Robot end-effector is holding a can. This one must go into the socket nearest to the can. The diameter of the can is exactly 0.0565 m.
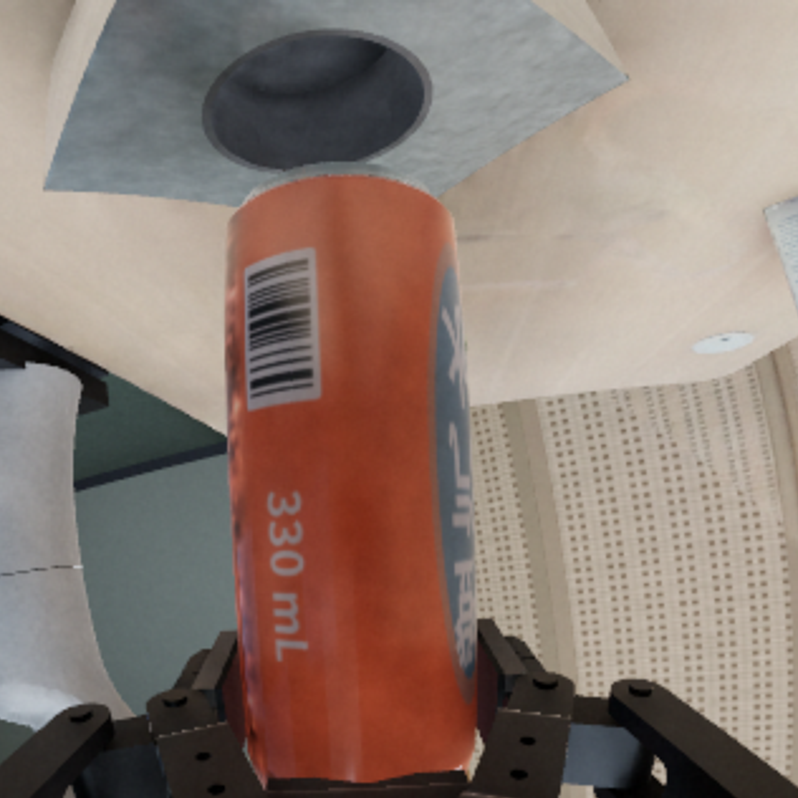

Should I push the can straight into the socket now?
Not yet. Swing the can's rear end 7° right and 4° to the near side, pivoting on its leading end. Then slide it straight in.
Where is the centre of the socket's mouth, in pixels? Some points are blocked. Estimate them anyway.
(318, 110)
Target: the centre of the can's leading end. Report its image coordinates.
(338, 210)
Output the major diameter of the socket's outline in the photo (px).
215 px
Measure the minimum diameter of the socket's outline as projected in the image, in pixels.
131 px
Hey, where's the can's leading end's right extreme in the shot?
(436, 205)
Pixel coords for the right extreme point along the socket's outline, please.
(424, 94)
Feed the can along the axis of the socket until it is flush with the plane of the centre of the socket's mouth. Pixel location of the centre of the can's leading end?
(316, 112)
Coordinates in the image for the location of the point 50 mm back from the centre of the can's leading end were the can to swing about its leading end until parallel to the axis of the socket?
(373, 389)
